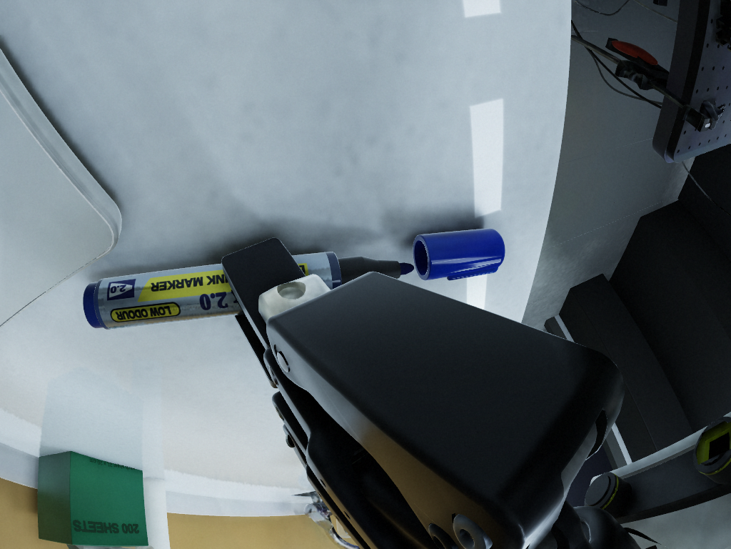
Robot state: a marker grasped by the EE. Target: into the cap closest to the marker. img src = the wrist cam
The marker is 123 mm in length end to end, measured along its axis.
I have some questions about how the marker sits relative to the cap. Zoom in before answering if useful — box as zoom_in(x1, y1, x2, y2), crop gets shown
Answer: zoom_in(350, 210, 460, 320)
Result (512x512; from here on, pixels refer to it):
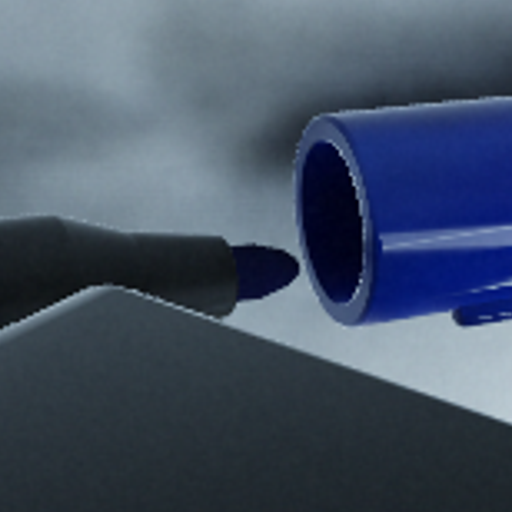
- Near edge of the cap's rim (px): (362,216)
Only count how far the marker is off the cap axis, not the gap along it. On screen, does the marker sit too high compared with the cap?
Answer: No
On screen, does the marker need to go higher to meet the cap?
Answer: Yes
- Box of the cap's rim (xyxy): [301, 140, 364, 303]
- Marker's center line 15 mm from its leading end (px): (129,286)
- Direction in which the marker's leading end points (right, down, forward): [0.95, -0.11, 0.29]
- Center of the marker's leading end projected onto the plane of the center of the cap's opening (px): (328,262)
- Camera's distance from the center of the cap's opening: 13.4 cm
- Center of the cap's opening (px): (331,222)
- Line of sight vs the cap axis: 68.8 degrees
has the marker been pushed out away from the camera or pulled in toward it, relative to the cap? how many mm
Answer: pushed out away from the camera, 1.9 mm
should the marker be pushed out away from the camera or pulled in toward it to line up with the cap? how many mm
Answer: pulled in toward the camera, 1.9 mm
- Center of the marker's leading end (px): (299,266)
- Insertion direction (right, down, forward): [0.97, -0.14, 0.20]
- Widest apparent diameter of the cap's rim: 164 px
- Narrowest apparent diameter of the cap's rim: 59 px
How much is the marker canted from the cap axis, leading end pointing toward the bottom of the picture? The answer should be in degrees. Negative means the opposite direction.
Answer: 1.4
